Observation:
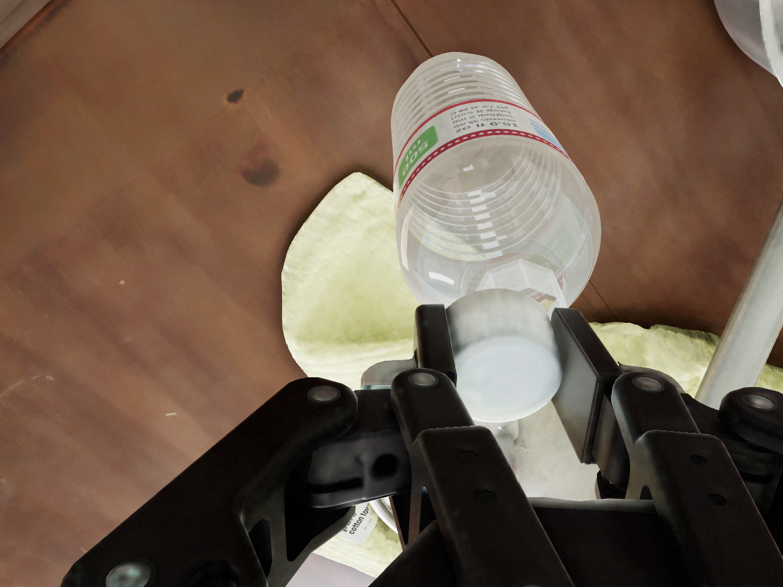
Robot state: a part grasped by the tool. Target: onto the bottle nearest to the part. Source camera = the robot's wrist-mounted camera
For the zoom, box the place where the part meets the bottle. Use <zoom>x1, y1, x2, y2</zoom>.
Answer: <zoom>350, 170, 620, 440</zoom>
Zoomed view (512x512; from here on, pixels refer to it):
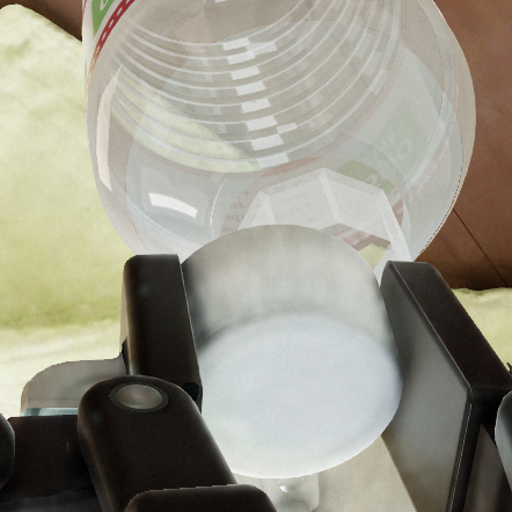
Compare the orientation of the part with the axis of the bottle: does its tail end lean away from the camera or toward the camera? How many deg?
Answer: Away, 5 degrees
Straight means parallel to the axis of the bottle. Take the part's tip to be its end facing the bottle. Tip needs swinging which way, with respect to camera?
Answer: Away from the camera.
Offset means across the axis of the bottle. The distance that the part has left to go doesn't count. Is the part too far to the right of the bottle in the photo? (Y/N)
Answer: N
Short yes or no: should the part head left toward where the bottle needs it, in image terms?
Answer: No
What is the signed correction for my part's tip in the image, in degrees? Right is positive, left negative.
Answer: -2°
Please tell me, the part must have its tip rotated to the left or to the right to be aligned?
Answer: To the left.
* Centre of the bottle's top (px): (332, 291)
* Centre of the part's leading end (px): (268, 314)
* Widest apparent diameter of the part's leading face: 226 px
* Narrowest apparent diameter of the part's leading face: 172 px
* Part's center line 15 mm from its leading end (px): (284, 390)
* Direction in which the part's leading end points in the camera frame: [-0.01, -0.58, 0.81]
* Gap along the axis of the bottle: 3.9 mm
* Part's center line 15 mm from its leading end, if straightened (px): (285, 382)
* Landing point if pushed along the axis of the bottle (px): (264, 298)
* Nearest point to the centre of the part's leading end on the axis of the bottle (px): (337, 307)
